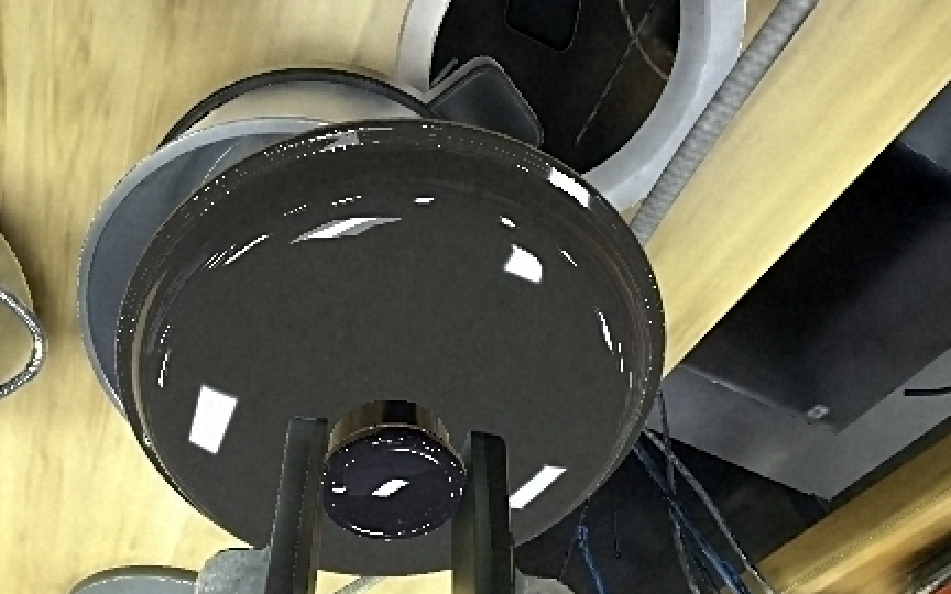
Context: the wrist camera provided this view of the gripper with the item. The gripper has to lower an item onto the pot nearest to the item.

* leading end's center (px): [386, 405]
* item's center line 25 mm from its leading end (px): [390, 482]
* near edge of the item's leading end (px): [448, 120]
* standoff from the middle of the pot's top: 27.6 mm
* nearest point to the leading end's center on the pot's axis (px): [287, 426]
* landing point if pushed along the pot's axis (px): [390, 342]
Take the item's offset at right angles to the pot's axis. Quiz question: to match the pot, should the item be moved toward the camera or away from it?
Away from it
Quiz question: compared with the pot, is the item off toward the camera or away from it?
Toward it
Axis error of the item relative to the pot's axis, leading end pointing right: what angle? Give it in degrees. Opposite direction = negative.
-3.6
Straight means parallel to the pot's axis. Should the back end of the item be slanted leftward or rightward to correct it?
It should be slanted leftward.
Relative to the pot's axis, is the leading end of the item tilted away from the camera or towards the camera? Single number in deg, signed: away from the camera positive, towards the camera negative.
0.5
